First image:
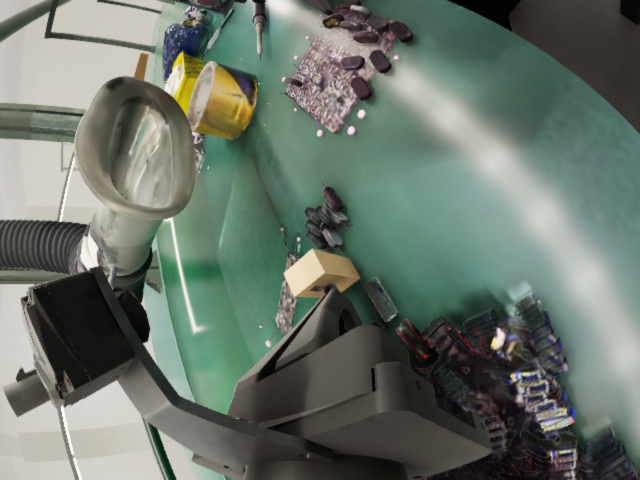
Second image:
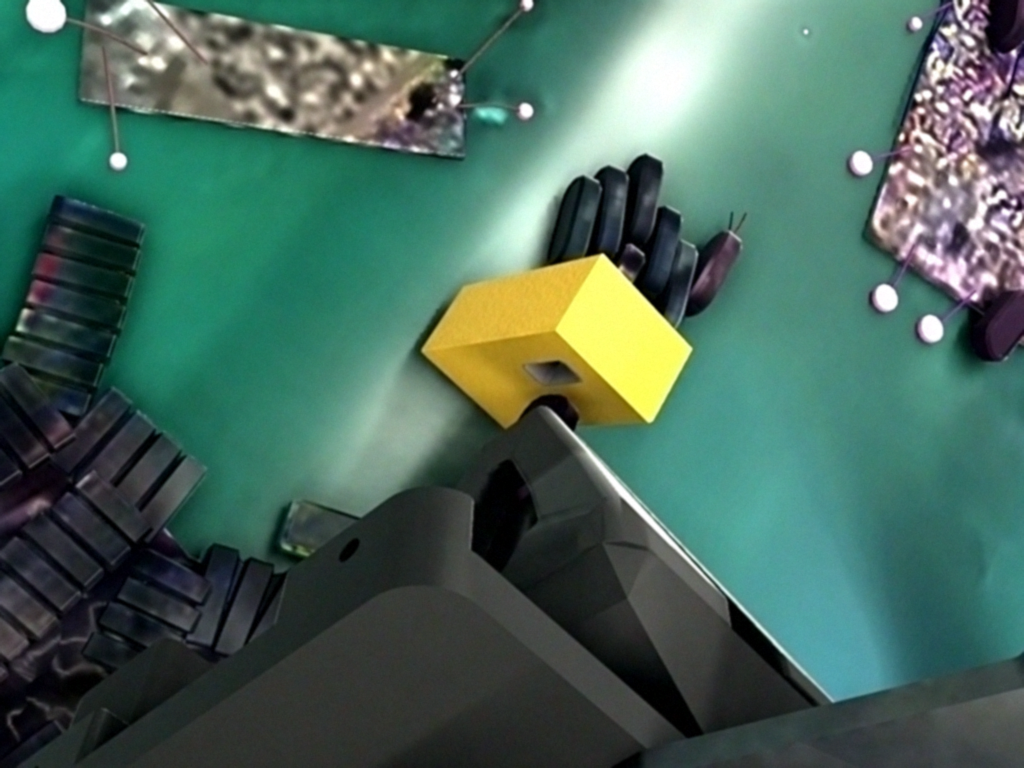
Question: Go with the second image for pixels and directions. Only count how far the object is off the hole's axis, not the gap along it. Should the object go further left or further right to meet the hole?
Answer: left

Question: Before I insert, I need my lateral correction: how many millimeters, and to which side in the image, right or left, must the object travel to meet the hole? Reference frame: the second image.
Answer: 4.0 mm, left

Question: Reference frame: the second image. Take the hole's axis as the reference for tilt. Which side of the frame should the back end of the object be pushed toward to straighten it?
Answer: Right

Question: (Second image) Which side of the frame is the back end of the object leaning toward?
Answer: Left

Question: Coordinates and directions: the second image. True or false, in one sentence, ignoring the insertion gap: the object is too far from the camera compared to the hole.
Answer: True, it is too far from the camera.

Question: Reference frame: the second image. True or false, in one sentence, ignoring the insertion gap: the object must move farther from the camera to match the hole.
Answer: False, it must not move farther from the camera.

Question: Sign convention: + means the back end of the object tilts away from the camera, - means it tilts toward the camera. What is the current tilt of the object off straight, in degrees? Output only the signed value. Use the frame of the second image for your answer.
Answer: +2

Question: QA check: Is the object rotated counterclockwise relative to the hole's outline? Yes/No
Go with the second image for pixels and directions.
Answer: No

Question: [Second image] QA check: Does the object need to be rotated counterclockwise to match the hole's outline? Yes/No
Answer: Yes
